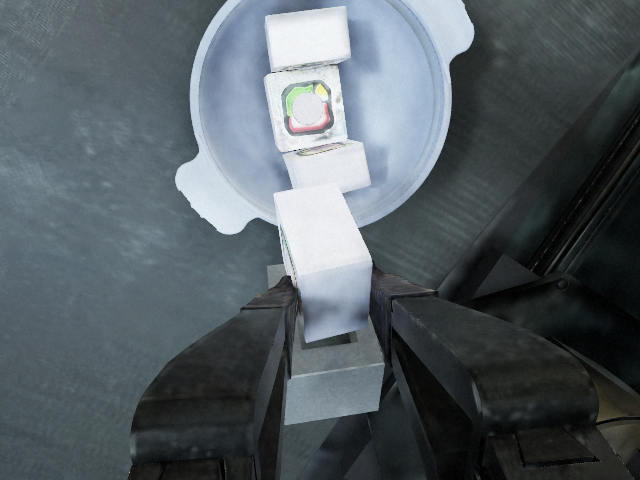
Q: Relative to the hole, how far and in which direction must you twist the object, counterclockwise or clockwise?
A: Twist it 6° clockwise.
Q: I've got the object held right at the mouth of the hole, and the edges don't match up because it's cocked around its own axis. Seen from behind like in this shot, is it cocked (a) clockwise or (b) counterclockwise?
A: b
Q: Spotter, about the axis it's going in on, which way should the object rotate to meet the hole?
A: Clockwise
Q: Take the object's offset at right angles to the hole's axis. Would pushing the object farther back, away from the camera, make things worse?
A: No
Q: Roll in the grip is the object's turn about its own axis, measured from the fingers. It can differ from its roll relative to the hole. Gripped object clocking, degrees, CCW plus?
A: +11°
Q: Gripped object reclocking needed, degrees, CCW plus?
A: -11°
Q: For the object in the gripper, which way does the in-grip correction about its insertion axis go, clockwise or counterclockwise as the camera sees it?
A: clockwise
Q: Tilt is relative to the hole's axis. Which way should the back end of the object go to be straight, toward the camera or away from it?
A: Away from the camera, by 3°.
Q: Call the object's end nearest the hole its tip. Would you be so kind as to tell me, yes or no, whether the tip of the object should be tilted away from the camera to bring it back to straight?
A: No
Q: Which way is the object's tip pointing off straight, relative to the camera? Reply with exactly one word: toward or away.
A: away
